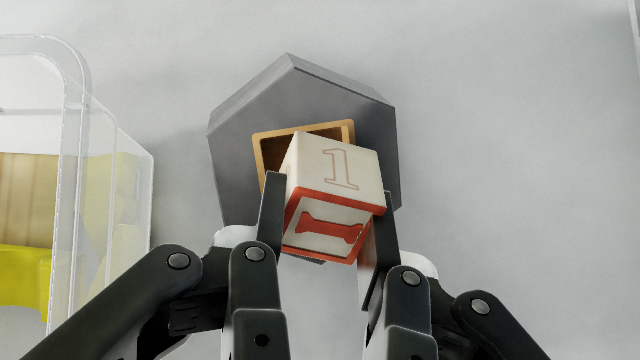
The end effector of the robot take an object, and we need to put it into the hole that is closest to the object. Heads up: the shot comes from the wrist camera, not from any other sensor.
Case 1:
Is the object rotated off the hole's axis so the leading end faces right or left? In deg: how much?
11° right
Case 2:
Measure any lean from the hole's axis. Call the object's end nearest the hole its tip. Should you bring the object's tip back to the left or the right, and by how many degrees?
The left, 11°
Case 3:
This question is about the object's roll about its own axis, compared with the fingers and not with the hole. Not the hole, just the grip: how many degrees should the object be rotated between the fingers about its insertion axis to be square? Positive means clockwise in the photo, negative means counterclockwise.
-7°
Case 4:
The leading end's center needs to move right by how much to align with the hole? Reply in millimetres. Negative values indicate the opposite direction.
-5.3
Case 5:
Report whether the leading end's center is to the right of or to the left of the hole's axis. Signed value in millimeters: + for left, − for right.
-5.3
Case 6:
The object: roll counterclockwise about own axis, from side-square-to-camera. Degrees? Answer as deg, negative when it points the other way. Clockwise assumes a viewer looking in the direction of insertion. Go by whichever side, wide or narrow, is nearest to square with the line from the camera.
-22
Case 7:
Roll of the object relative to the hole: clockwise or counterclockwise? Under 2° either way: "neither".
clockwise
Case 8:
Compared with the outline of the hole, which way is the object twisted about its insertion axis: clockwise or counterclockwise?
It's twisted clockwise.
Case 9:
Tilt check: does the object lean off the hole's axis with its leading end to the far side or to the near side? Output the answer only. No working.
near side
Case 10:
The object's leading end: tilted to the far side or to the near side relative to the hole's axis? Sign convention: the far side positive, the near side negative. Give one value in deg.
-18
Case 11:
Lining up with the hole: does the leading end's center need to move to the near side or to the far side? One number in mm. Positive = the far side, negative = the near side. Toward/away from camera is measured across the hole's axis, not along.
3.1
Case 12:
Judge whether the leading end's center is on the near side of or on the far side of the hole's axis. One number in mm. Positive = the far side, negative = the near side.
-3.1
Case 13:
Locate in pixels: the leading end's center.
[322, 170]
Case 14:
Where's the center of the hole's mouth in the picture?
[308, 173]
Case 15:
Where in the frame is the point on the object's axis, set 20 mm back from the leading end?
[324, 209]
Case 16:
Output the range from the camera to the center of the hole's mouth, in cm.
20.5 cm
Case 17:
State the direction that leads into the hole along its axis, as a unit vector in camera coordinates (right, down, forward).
[-0.13, -0.36, 0.92]
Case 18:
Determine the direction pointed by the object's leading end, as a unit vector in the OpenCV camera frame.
[-0.03, -0.66, 0.75]
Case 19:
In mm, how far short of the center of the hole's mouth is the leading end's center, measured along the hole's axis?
9.7 mm
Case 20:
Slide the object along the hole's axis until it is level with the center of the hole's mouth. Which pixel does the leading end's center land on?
[319, 161]
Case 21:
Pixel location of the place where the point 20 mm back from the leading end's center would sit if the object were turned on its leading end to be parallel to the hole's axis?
[330, 191]
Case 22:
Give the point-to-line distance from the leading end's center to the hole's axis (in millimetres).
6.2
